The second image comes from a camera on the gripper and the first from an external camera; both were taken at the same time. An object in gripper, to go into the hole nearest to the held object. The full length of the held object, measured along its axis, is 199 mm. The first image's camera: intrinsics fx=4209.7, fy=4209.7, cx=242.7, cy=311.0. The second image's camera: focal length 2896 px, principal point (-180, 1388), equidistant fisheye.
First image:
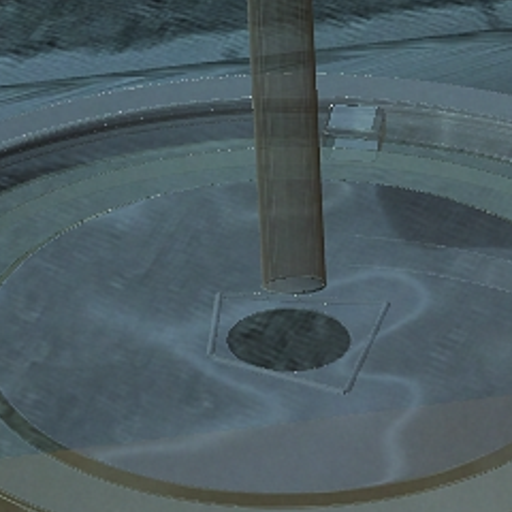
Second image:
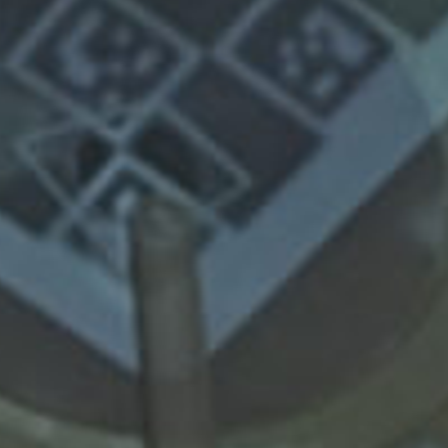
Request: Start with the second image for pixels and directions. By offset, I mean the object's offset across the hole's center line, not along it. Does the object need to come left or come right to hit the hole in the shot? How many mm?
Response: Left, 4.1 mm

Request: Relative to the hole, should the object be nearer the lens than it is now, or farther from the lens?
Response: Nearer

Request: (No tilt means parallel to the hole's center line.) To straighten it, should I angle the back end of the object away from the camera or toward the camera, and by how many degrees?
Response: Toward the camera, 5 degrees

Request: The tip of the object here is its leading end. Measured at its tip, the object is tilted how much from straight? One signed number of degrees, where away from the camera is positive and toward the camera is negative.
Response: -5°

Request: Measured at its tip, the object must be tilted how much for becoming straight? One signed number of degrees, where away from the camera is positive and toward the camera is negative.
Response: +5°

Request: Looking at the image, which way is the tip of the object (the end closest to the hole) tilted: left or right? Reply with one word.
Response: left
